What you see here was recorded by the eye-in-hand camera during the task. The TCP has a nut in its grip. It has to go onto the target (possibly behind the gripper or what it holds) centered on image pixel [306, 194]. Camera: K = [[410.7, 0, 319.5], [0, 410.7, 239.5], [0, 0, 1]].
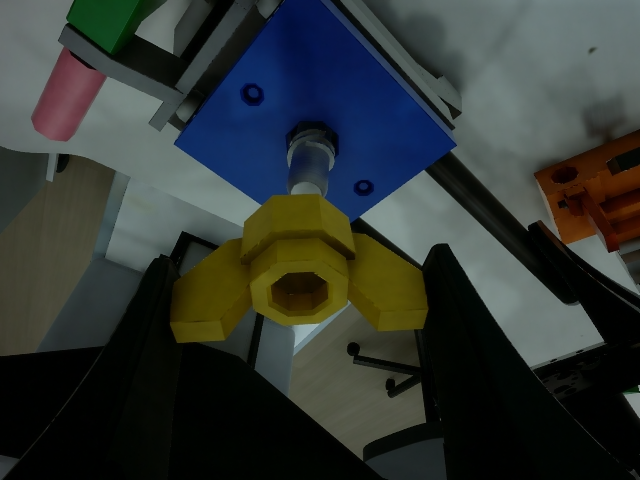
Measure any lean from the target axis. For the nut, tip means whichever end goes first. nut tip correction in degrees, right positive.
7

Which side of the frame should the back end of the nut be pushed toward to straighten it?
Left

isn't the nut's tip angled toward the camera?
no

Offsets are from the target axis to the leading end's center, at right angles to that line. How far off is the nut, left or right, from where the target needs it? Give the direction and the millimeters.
1.1 mm left
